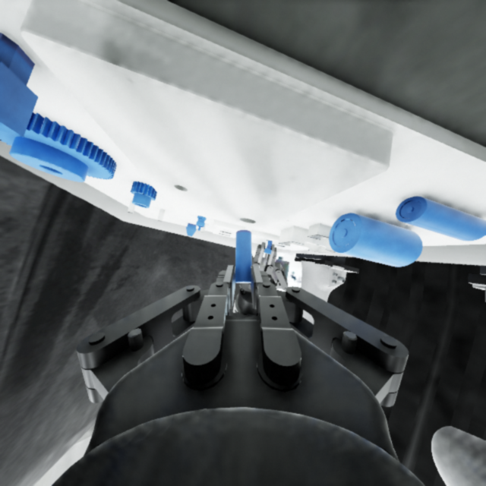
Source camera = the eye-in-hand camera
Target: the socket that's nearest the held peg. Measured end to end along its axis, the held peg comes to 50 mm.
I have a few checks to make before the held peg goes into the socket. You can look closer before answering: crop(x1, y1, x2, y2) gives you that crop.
crop(180, 190, 280, 290)
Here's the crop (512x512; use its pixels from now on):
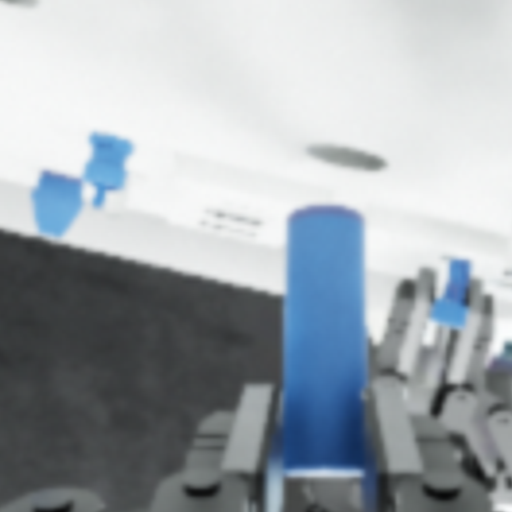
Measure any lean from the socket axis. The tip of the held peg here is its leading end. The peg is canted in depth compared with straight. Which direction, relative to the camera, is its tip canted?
Away from the camera
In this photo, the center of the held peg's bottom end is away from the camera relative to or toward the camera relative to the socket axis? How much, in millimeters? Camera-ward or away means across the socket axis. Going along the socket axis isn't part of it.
Can't tell exactly from this view: probably between 1.0 mm away and 15.0 mm away. A closer look or another angle would help.
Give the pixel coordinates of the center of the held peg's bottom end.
[325, 218]
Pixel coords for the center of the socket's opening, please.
[346, 158]
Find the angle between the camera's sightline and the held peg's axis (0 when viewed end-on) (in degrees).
69.1°
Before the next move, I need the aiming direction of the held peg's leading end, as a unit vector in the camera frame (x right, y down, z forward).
[0.00, -0.95, 0.30]
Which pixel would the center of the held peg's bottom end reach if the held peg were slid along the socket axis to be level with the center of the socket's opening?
[337, 160]
